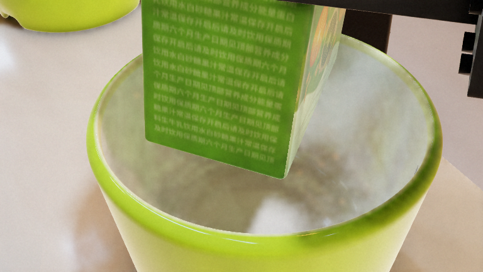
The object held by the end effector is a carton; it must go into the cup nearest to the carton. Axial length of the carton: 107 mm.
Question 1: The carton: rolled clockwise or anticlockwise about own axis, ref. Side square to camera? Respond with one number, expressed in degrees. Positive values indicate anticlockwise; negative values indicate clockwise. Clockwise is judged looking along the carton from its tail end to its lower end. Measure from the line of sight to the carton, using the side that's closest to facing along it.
-15

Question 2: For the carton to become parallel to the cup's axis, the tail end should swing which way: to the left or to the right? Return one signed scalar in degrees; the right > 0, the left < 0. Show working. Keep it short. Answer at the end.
Lower end at (248, 97)
30 mm back along its center line: (257, 12)
If it were straight, that would be at (247, 12)
The difference has a component of 9.4 px to the right
At about 3.54 px/mm, that's 9.4 / 3.54 = 2.7 mm
Its tail end leans asin(2.7 / 30) = 5° that way, so its lower end points to the left
=> -5

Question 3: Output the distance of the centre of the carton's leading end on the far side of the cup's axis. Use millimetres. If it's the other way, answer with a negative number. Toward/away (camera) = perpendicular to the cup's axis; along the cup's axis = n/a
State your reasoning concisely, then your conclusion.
Lower end at (248, 97), cup at (263, 108)
Gap along the axis ≈ 4.1 mm
Pushed straight in, it lands at (248, 107)
Its miss has a component of 0.9 px further from the camera
Scale that way ≈ 1.96 px/mm
Offset = 0.9 / 1.96 = 0.5 mm
=> 0.5
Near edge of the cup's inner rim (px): (264, 233)
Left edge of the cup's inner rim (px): (99, 108)
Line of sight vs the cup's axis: 52°
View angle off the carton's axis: 53°
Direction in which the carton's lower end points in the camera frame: [-0.08, 0.76, 0.65]
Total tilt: 5°
